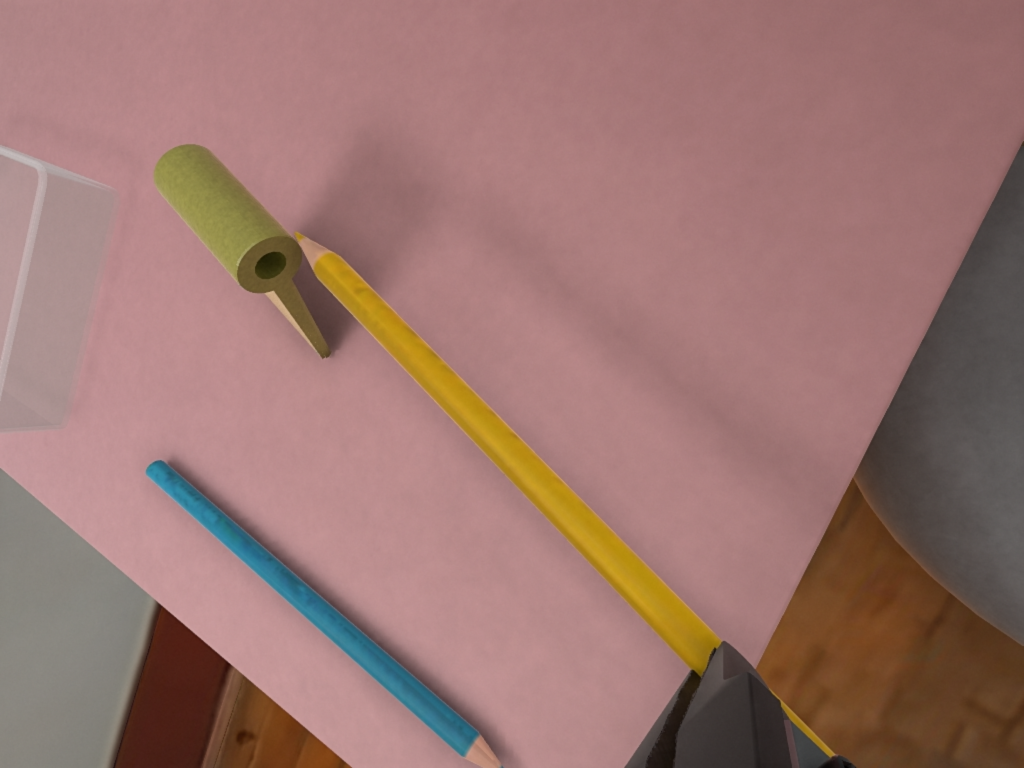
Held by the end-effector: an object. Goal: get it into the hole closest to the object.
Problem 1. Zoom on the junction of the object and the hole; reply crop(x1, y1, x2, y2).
crop(200, 130, 370, 300)
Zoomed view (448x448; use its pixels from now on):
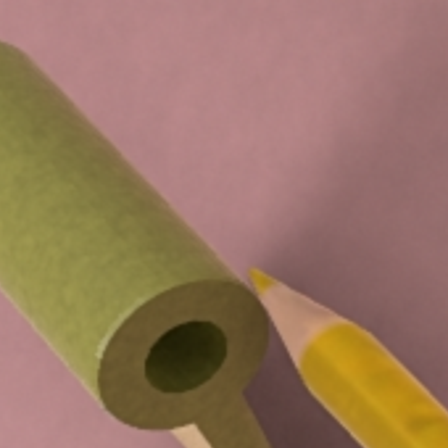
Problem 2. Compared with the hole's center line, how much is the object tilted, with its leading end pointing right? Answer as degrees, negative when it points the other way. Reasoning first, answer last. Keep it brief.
Leading end at (251, 271)
20 mm back along its center line: (379, 402)
If it were straight, that would be at (379, 404)
The difference has a component of 1.8 px right
At about 11.37 px/mm, that's 1.8 / 11.37 = 0.2 mm
Its back end leans asin(0.2 / 20) = 1° that way, so its leading end points left
Final answer: -1
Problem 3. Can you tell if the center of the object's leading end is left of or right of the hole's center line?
Right
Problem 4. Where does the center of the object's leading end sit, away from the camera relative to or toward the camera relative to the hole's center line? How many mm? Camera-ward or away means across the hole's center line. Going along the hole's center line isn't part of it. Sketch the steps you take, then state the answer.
Leading end at (251, 271), hole at (186, 357)
Gap along the axis ≈ 0.3 mm
Pushed straight in, it lands at (249, 269)
Its miss has a component of 28.1 px toward the camera
Scale that way ≈ 7.76 px/mm
Offset = 28.1 / 7.76 = 3.6 mm
Final answer: Toward, 3.6 mm
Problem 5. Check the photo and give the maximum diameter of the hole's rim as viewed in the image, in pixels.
91 px
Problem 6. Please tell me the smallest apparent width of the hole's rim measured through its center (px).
63 px
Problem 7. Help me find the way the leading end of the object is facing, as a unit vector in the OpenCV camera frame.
[-0.68, -0.66, 0.31]
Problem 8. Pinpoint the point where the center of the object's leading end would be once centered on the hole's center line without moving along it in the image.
(188, 359)
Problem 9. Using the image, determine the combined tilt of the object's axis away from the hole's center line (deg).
1°
